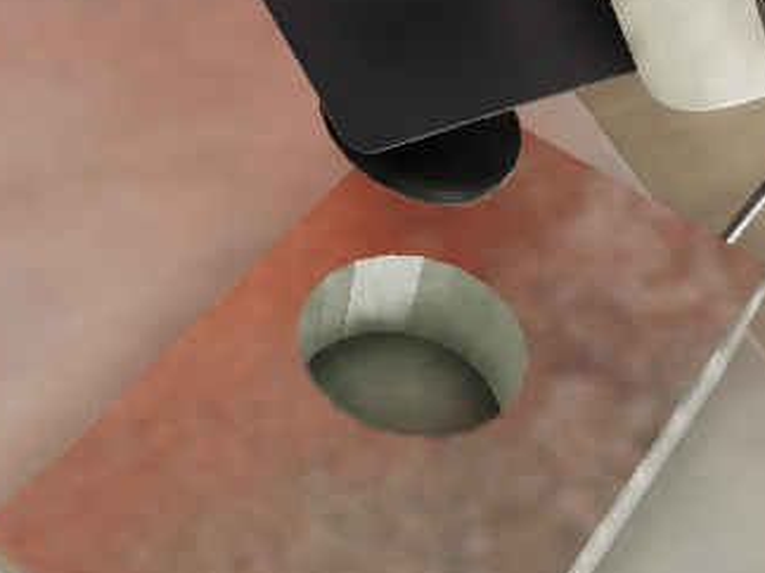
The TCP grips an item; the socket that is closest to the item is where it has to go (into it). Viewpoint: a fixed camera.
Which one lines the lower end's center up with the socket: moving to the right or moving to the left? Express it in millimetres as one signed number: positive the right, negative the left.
4.2
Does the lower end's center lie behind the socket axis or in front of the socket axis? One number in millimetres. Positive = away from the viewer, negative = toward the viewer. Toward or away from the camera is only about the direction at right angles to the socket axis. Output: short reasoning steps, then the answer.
Lower end at [416, 128], socket at [413, 342]
Gap along the axis ≈ 17.6 mm
Pushed straight in, it lands at [391, 253]
Its miss has a component of 81.3 px away from the viewer
Scale that way ≈ 7.28 px/mm
Offset = 81.3 / 7.28 = 11.2 mm
Answer: 11.2
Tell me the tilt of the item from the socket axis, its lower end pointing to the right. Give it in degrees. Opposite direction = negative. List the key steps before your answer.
Lower end at [416, 128]
10 mm back along its center line: [455, 51]
If it were straight, that would be at [432, 44]
The difference has a component of 23.3 px to the right
At about 11.21 px/mm, that's 23.3 / 11.21 = 2.1 mm
Its top leans asin(2.1 / 10) = 12° that way, so its lower end points to the left
Answer: -12
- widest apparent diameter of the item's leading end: 210 px
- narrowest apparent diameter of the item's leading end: 136 px
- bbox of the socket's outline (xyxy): [297, 255, 526, 436]
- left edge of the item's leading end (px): [317, 87]
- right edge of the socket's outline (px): [527, 367]
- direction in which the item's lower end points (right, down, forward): [-0.40, 0.51, 0.77]
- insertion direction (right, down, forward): [-0.20, 0.55, 0.81]
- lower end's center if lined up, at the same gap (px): [442, 220]
